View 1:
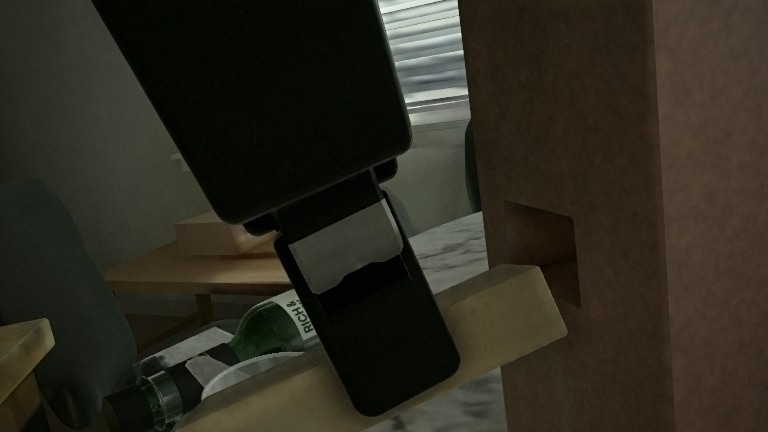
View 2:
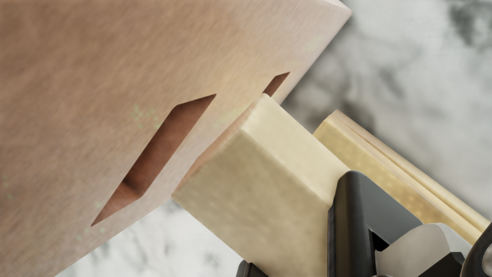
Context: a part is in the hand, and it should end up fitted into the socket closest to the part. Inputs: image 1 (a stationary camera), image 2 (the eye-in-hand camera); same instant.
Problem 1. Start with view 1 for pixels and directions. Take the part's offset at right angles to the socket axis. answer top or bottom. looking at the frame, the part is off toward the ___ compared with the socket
bottom
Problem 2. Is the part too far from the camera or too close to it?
Too close to the camera, by 4.0 mm.
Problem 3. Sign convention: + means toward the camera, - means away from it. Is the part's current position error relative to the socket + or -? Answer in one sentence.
The error is +.
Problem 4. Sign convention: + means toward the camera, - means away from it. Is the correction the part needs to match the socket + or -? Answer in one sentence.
The correction is -.
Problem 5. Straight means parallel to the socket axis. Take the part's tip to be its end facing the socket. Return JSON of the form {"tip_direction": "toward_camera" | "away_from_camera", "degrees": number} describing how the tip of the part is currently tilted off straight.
{"tip_direction": "toward_camera", "degrees": 10}
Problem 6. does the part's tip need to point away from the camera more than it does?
yes
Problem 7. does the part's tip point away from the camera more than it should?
no
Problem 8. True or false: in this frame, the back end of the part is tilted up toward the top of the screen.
False
